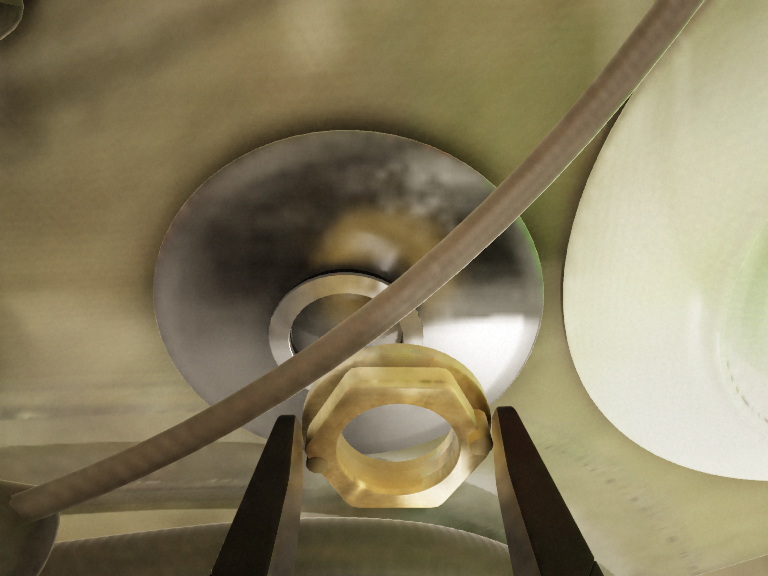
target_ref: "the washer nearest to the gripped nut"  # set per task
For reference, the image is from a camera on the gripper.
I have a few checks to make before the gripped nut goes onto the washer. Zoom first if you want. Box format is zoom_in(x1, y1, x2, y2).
zoom_in(200, 160, 610, 570)
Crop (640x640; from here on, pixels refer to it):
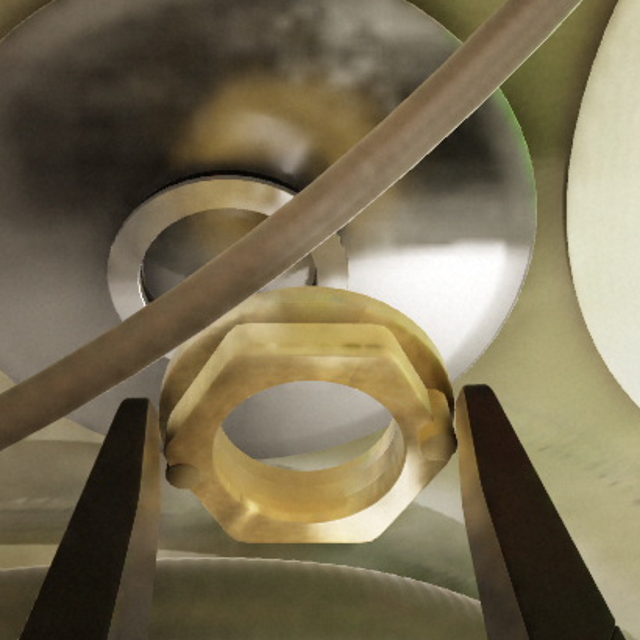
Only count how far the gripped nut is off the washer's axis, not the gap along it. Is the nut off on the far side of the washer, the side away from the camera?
Yes
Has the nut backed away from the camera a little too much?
Yes
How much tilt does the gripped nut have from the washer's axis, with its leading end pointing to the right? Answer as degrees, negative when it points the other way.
1
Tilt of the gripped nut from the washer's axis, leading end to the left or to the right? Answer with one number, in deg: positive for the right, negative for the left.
1
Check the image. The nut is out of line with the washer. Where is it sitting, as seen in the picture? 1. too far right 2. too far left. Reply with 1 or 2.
1
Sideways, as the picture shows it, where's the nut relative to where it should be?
Too far right
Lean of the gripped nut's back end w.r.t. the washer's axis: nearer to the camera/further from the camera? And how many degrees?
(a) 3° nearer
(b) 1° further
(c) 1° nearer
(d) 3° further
a
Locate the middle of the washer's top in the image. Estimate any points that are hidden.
(228, 283)
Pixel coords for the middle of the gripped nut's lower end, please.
(305, 404)
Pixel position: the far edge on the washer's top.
(232, 373)
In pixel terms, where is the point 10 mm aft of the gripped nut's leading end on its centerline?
(308, 451)
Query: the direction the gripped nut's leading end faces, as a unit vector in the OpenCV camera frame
[-0.02, -0.48, 0.88]
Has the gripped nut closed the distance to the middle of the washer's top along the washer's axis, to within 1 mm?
No
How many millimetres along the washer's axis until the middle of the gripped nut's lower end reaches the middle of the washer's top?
29.4 mm
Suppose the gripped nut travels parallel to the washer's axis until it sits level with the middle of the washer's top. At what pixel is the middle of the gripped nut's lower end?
(297, 290)
